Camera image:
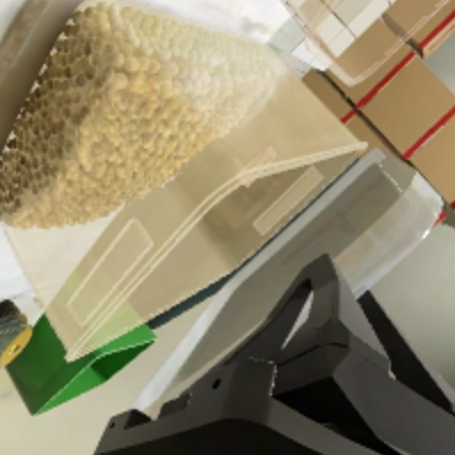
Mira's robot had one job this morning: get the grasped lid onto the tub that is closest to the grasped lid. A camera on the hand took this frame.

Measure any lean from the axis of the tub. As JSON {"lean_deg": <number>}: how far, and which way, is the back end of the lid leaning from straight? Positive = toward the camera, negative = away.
{"lean_deg": -9}
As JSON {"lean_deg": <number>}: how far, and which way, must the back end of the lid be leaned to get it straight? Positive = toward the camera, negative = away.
{"lean_deg": 9}
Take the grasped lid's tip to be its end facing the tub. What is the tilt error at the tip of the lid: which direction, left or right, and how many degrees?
Left, 5°
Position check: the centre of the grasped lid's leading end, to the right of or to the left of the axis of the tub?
Right
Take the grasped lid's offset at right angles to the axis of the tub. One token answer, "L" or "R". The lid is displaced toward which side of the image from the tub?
R
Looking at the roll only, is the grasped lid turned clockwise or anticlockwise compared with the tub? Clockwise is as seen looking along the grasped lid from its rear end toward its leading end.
Clockwise
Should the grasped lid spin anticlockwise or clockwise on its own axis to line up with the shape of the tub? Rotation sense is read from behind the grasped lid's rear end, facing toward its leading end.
Anticlockwise
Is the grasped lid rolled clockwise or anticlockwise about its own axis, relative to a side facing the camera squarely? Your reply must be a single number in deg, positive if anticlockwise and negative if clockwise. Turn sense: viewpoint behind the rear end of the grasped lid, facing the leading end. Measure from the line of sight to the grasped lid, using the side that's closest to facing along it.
19
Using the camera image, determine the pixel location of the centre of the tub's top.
(235, 245)
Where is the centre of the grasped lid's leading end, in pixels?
(275, 258)
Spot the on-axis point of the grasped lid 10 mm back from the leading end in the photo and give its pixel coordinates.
(285, 268)
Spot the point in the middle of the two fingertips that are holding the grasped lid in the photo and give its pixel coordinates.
(336, 279)
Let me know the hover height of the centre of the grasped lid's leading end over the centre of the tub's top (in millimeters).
28.7
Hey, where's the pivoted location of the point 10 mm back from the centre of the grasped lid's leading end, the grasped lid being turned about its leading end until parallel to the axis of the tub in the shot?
(284, 269)
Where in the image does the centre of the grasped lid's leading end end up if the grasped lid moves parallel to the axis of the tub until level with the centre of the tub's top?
(250, 228)
